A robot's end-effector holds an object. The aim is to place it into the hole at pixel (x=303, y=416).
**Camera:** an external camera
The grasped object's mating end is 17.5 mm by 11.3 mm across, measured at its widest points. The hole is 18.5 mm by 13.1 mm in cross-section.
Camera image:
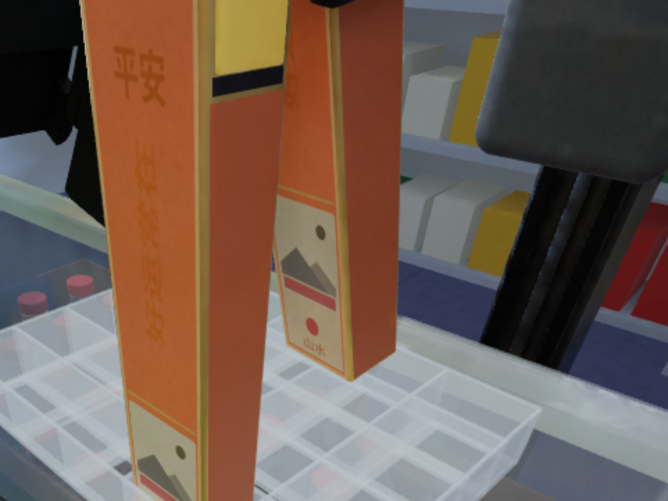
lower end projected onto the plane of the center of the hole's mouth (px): [331, 395]

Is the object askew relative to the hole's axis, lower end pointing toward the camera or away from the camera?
away
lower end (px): [339, 349]

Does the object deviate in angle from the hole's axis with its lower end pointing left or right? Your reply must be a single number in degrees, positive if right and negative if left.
11

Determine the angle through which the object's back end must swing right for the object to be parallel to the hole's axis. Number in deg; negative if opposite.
11
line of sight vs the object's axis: 53 degrees
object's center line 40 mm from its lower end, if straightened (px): [383, 89]
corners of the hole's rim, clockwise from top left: [243, 410], [288, 383], [366, 423], [321, 455]

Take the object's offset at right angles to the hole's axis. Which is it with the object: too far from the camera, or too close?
Too far from the camera, 8 mm.

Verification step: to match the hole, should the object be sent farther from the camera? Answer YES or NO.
NO

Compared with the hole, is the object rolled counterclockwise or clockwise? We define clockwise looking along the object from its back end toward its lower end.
clockwise

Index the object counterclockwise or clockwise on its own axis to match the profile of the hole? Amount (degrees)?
counterclockwise, 9 degrees
